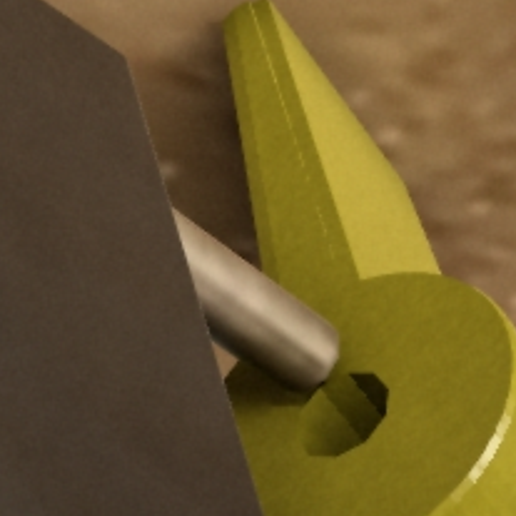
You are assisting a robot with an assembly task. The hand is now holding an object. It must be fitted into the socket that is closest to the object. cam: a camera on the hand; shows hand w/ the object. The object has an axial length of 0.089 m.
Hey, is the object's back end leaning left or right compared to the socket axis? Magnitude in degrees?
12° left
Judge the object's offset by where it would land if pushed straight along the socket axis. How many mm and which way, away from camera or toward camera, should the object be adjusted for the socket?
5.0 mm toward the camera.
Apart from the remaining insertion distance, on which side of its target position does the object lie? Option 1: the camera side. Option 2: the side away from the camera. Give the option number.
2
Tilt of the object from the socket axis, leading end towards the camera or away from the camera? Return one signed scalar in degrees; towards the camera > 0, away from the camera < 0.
-2
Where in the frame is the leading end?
[311, 359]
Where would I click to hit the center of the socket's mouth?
[341, 414]
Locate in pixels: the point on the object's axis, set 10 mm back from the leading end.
[214, 290]
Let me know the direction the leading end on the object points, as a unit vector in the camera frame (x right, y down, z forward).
[0.73, 0.54, 0.42]
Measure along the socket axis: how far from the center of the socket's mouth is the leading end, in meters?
0.0013 m
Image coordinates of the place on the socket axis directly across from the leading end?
[332, 402]
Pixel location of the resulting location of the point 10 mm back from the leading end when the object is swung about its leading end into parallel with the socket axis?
[235, 266]
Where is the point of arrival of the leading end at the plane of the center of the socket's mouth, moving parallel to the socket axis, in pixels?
[320, 371]
